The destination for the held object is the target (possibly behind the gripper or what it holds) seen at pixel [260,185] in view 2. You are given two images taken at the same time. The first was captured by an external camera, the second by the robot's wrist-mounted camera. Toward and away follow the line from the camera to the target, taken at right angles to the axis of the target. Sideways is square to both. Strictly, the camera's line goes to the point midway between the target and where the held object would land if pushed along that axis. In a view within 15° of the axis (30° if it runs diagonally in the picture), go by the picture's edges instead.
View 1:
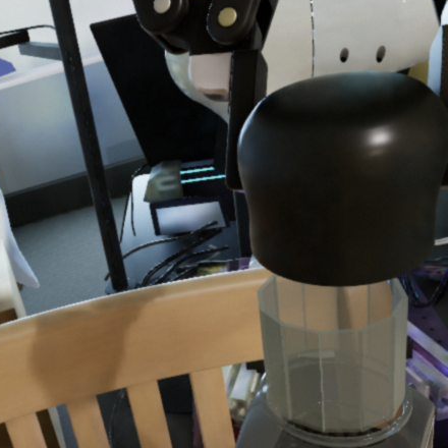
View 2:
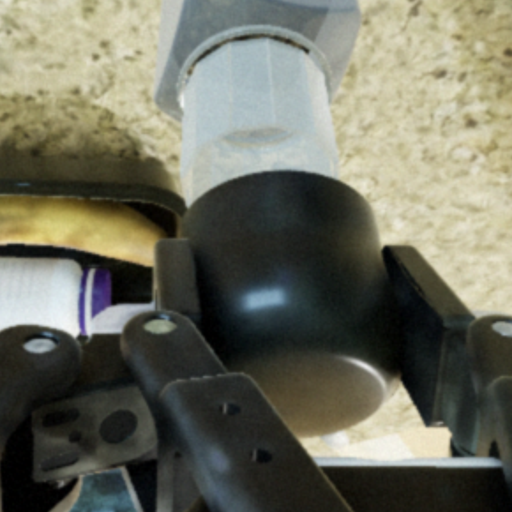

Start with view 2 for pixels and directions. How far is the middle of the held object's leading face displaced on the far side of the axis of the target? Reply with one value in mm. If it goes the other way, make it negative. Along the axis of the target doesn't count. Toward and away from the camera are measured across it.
0

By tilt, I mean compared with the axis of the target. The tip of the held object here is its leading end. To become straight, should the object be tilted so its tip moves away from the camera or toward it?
It should be tilted so its tip moves away from the camera.

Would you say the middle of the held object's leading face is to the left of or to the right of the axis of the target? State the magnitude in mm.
Right, 3 mm

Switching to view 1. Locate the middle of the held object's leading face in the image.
(337, 238)

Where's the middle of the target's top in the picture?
(328, 293)

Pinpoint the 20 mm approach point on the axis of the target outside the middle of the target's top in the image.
(325, 234)

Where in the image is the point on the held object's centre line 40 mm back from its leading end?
(336, 100)

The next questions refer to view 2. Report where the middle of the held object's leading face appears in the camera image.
(276, 237)

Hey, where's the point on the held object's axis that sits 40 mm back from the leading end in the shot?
(290, 395)

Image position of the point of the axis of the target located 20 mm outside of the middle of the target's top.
(264, 244)

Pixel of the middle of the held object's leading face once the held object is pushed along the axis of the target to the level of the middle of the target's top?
(271, 183)

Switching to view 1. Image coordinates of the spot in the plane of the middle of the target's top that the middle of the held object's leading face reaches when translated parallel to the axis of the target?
(338, 292)
